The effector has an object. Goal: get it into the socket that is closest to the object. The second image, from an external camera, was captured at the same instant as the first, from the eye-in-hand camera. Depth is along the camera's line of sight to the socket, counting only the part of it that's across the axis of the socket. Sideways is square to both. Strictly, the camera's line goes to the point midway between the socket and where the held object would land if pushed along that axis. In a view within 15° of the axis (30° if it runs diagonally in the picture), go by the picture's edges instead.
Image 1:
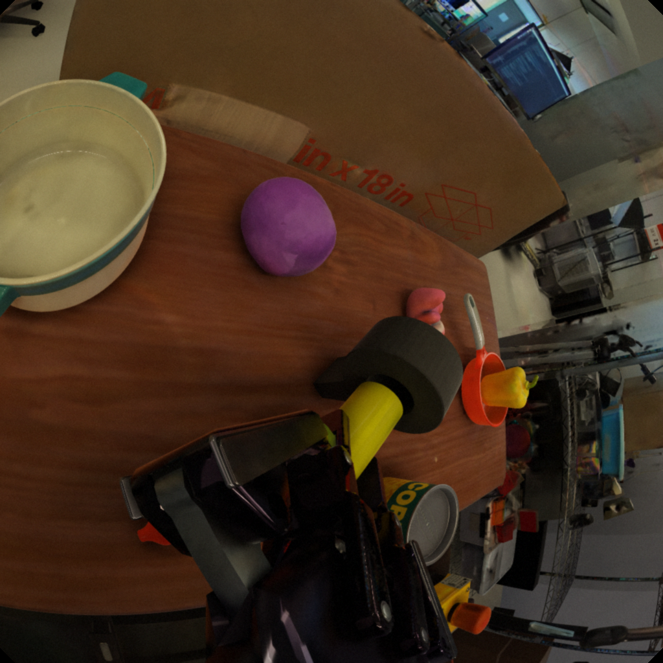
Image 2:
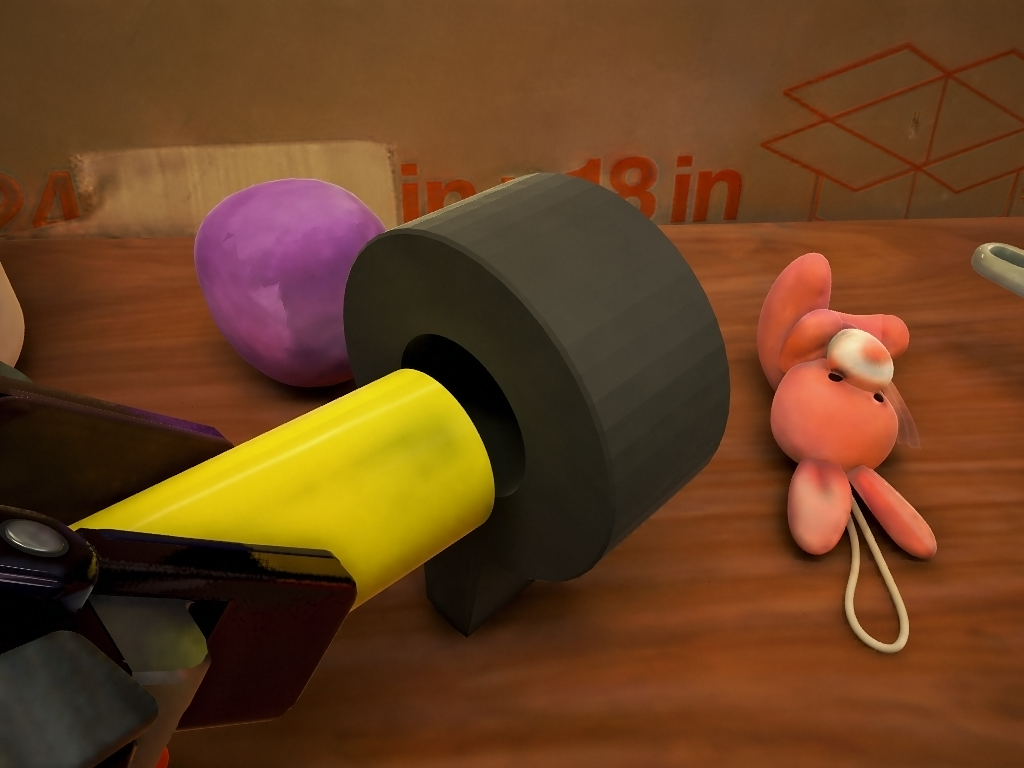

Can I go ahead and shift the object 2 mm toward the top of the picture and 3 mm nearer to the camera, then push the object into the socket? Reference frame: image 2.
Not yet. Tilt the object's back end 3 deg toward the bottom of the picture, pivoting on its leading end. Then make that move, and push it straight in.
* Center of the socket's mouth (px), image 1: [389, 395]
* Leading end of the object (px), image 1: [379, 401]
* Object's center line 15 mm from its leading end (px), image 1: [366, 419]
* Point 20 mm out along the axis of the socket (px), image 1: [370, 420]
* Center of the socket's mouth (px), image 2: [459, 417]
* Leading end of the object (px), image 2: [437, 448]
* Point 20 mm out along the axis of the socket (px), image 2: [364, 476]
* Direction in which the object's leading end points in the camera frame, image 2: [0.72, -0.39, 0.57]
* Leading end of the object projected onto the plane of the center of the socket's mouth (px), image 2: [459, 434]
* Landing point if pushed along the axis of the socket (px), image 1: [384, 395]
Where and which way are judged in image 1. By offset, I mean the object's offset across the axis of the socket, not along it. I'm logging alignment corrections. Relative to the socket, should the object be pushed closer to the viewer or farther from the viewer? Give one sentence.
It should be pushed closer to the viewer.
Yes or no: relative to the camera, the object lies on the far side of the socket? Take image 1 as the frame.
Yes
